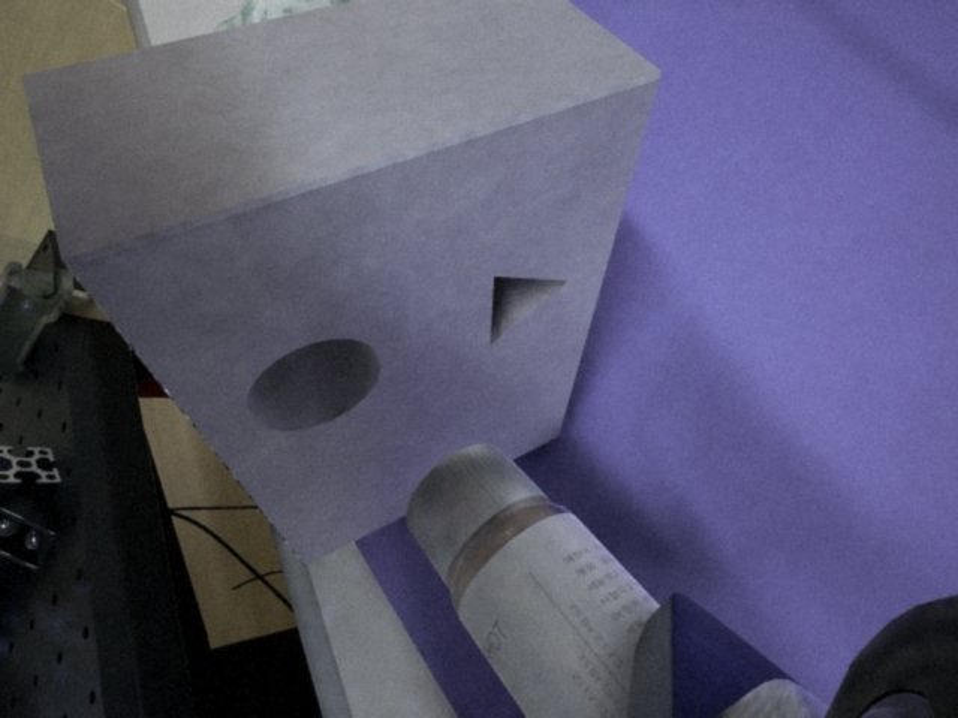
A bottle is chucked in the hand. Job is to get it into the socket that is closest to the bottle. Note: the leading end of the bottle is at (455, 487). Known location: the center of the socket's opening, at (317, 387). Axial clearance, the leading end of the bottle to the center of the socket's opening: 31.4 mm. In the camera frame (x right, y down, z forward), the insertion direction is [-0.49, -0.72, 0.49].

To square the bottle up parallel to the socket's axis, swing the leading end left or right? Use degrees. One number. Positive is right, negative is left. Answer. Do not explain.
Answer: 8
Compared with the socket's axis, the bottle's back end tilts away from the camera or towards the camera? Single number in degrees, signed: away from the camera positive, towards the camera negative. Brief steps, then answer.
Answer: If it were straight, the bottle would be seen about 70° from end-on
It's seen about 61° from end-on
Its back end leans 70 - 61 = 9° towards the camera, so its leading end points away from the camera
So: -9
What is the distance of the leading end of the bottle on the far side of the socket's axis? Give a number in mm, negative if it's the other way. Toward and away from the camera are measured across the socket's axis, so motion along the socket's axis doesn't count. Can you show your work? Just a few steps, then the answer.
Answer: Leading end at (455, 487), socket at (317, 387)
Gap along the axis ≈ 31.4 mm
Pushed straight in, it lands at (382, 358)
Its miss has a component of 3.5 px away from the camera
Scale that way ≈ 2.85 px/mm
Offset = 3.5 / 2.85 = 1.2 mm
So: 1.2
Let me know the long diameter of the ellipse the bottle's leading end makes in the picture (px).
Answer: 121 px
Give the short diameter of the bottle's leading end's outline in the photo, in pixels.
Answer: 58 px
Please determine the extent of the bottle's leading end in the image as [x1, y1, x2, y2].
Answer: [403, 441, 503, 531]
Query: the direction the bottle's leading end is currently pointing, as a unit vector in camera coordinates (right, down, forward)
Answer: [-0.58, -0.56, 0.59]
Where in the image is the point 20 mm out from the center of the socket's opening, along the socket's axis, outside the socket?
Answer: (356, 470)
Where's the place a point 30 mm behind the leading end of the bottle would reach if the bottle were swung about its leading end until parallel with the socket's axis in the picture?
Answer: (548, 652)
